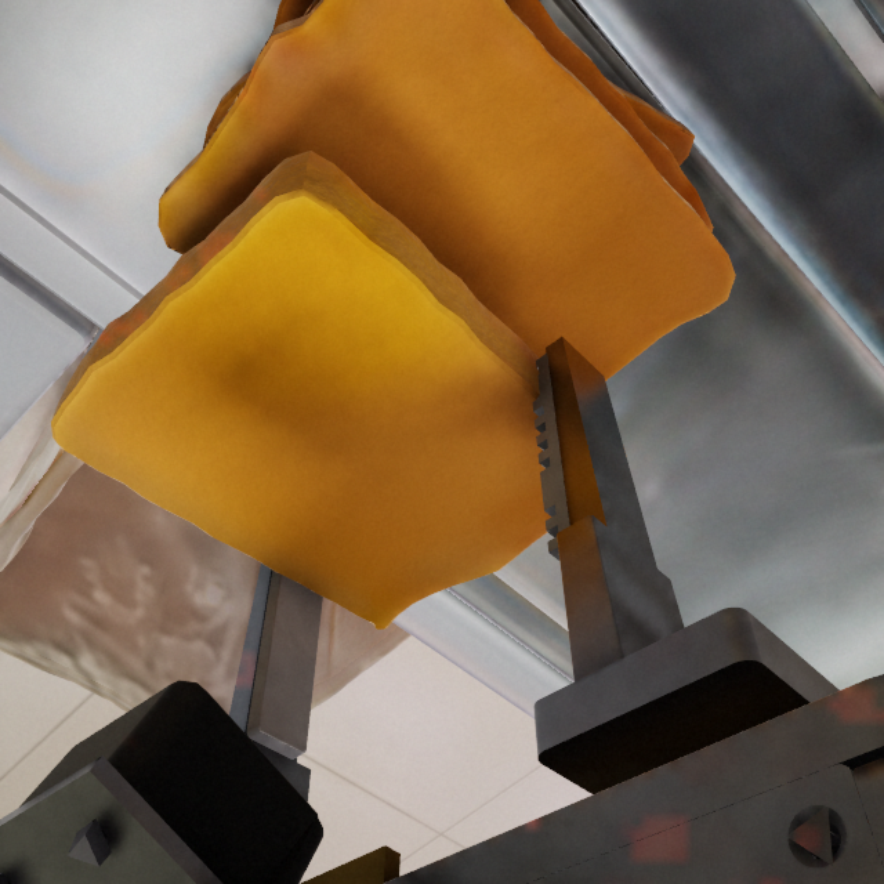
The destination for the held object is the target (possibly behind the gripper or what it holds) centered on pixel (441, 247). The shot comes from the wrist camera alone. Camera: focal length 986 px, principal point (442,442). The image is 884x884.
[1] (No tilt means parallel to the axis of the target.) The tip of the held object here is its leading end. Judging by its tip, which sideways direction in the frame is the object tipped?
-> Right

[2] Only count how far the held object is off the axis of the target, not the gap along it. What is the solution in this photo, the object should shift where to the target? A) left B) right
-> B

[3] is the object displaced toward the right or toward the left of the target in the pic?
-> toward the left

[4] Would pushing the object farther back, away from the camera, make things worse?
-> Yes

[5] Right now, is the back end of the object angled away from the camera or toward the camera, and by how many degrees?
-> Away from the camera, 11 degrees

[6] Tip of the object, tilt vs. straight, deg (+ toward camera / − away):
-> 11°
